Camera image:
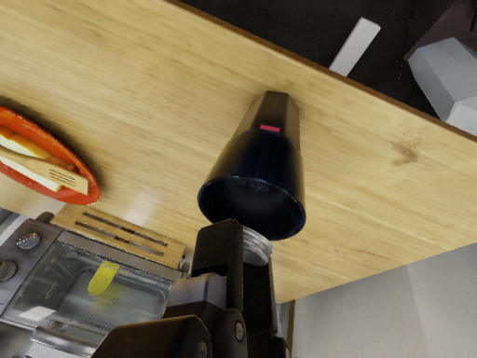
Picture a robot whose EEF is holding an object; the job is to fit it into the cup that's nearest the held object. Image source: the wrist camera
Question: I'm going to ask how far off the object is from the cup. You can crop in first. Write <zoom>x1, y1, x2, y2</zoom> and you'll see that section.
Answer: <zoom>160, 70, 420, 330</zoom>
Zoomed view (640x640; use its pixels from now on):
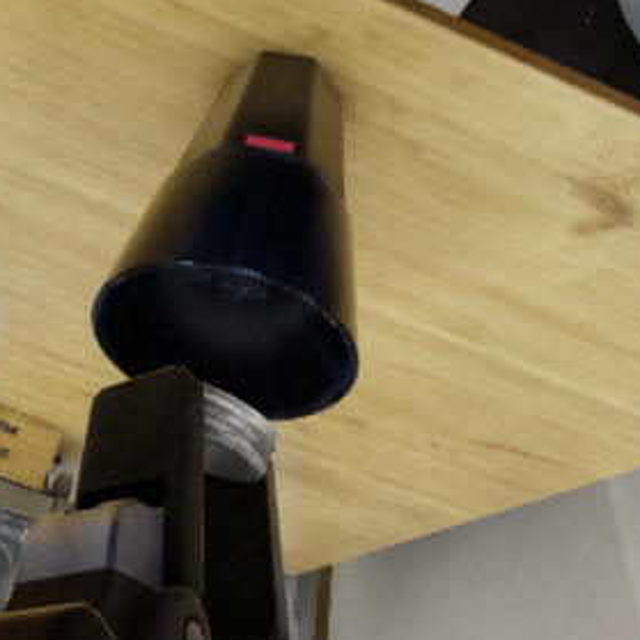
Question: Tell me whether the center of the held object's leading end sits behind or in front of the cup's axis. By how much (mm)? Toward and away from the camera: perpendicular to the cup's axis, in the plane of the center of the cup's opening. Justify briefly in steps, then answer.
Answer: Leading end at (207, 410), cup at (218, 354)
Gap along the axis ≈ 30.7 mm
Pushed straight in, it lands at (234, 298)
Its miss has a component of 57.9 px toward the viewer
Scale that way ≈ 2.15 px/mm
Offset = 57.9 / 2.15 = 26.9 mm
So: in front, 26.9 mm
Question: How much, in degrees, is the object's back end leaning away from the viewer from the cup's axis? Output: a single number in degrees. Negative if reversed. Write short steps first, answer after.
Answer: Leading end at (207, 410)
10 mm back along its center line: (188, 454)
If it were straight, that would be at (197, 455)
The difference has a component of 3.0 px away from the viewer
At about 1.94 px/mm, that's 3.0 / 1.94 = 1.5 mm
Its back end leans asin(1.5 / 10) = 9° that way, so its leading end points toward the viewer
So: +9
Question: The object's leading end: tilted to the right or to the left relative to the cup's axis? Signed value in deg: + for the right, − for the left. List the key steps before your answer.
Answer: Leading end at (207, 410)
10 mm back along its center line: (188, 454)
If it were straight, that would be at (197, 455)
The difference has a component of 8.5 px to the left
At about 5.0 px/mm, that's 8.5 / 5.0 = 1.7 mm
Its back end leans asin(1.7 / 10) = 10° that way, so its leading end points to the right
So: +10
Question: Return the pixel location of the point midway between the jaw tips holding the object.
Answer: (185, 423)
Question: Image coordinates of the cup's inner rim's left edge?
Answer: (95, 323)
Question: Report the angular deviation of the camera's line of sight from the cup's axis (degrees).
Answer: 58°
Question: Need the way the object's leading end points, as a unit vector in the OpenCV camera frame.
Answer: [0.40, -0.77, 0.49]
